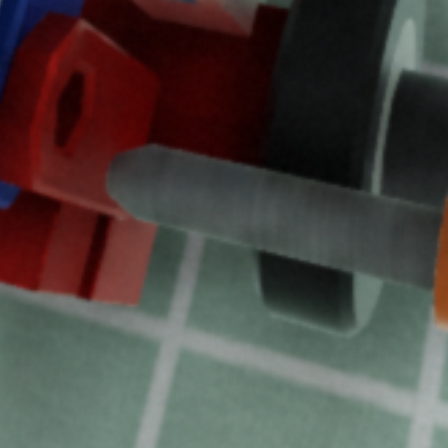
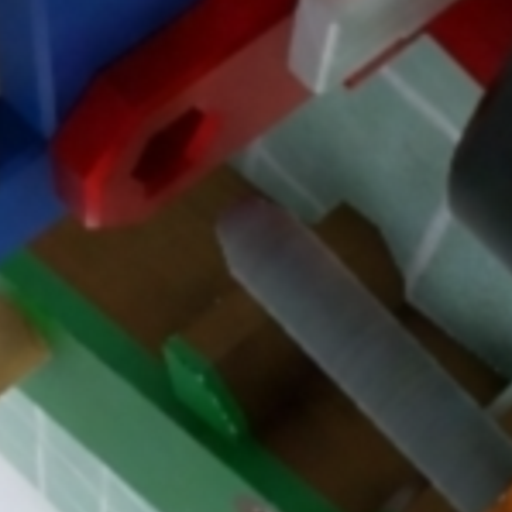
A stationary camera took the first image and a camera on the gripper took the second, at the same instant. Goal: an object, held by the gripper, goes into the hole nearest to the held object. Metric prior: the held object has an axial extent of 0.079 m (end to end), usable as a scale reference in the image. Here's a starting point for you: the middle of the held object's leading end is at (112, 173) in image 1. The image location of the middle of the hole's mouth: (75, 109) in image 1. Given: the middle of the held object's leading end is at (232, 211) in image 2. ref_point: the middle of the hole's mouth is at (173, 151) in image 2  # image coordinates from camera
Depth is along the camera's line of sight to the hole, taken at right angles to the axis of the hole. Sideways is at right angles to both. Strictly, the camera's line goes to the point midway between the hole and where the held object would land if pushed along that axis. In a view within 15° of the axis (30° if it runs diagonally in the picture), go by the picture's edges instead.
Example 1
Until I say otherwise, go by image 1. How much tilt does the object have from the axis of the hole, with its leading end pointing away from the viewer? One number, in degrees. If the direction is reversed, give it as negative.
2
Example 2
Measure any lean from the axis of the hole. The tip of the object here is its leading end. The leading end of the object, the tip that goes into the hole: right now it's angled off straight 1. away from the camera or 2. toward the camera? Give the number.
1
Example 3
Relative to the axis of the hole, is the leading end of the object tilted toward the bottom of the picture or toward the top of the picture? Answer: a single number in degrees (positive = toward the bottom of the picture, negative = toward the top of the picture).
1
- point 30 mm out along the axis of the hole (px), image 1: (330, 169)
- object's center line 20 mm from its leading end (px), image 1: (282, 213)
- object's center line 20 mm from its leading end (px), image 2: (379, 364)
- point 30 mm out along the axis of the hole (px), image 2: (411, 388)
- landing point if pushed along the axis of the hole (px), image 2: (190, 169)
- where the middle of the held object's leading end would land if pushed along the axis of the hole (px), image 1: (68, 162)
